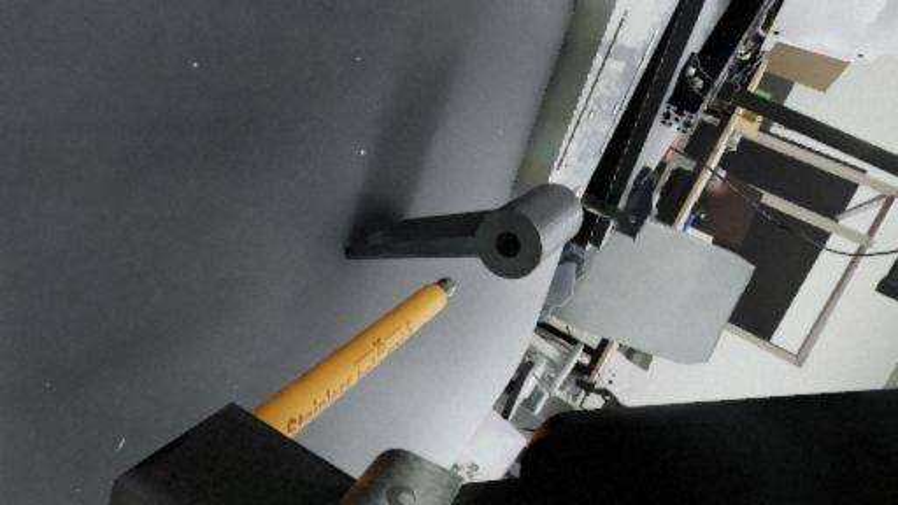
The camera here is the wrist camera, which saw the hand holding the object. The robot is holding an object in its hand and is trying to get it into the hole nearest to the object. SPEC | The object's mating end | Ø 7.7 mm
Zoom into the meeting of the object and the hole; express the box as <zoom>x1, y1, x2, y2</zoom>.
<zoom>350, 130, 550, 330</zoom>
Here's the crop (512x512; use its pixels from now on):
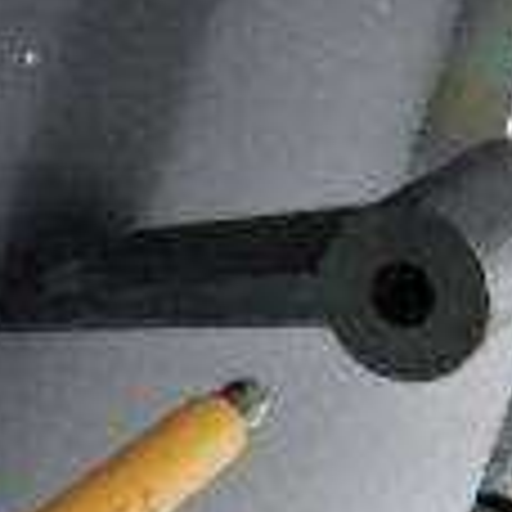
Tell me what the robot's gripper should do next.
Tilt the object's tail end 6° left and 3° down in the image, pivoting on its leading end. Shift the object 6.7 mm right and 5.2 mm up in the image. Then push it straight in.
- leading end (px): (251, 397)
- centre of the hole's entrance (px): (402, 295)
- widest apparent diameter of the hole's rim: 70 px
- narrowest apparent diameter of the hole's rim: 62 px
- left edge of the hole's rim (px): (369, 290)
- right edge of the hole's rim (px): (435, 300)
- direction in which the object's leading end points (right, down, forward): [0.36, -0.24, 0.90]
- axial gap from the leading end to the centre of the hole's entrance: 28.3 mm
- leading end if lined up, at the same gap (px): (305, 363)
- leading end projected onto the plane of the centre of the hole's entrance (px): (352, 326)
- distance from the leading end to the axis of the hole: 8.5 mm
